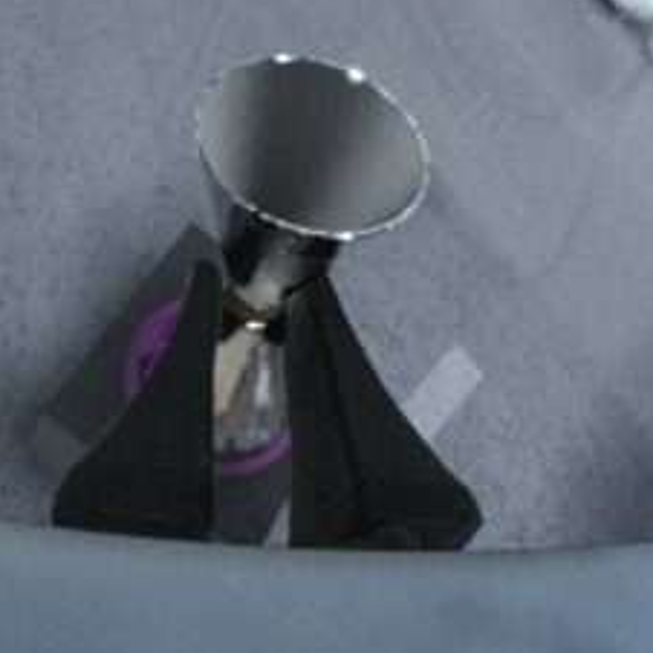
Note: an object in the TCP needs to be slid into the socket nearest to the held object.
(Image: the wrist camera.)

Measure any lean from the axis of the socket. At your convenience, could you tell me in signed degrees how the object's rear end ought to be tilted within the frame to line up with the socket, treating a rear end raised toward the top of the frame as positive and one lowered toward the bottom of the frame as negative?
-3.5°
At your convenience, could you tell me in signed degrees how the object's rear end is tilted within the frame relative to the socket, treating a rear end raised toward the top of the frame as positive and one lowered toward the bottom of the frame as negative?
+3.5°
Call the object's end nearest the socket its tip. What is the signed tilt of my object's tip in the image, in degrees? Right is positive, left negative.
10.6°
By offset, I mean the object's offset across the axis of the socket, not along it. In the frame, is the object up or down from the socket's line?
It's down from the line in the frame.
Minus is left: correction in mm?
2 mm
